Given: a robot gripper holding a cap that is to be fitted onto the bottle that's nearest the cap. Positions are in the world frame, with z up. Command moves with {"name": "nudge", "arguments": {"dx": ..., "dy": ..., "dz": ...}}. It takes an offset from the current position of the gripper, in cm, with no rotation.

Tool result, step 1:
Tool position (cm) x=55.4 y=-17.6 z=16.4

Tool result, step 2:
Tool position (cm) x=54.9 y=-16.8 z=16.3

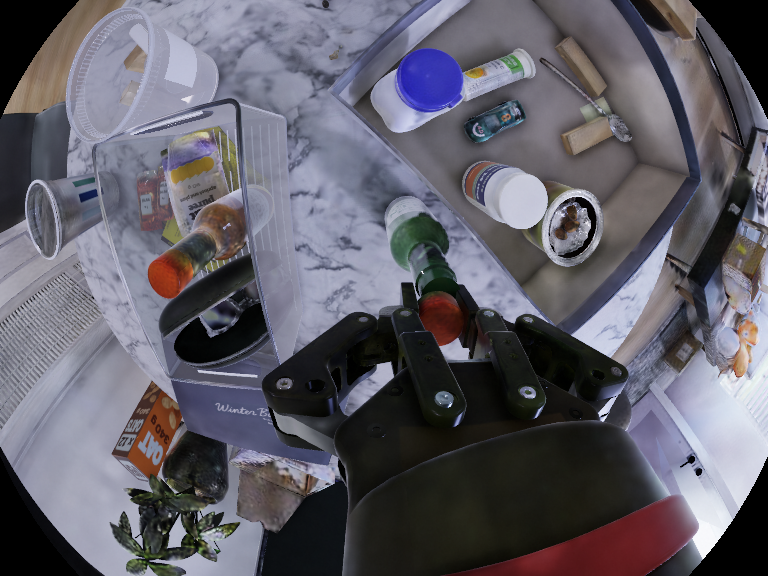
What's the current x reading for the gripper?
54.9 cm
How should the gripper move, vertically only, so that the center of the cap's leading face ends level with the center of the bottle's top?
{"name": "nudge", "arguments": {"dx": 0.0, "dy": 0.0, "dz": -0.6}}
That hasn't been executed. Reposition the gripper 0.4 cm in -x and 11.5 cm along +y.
{"name": "nudge", "arguments": {"dx": -0.4, "dy": 11.5, "dz": 0.0}}
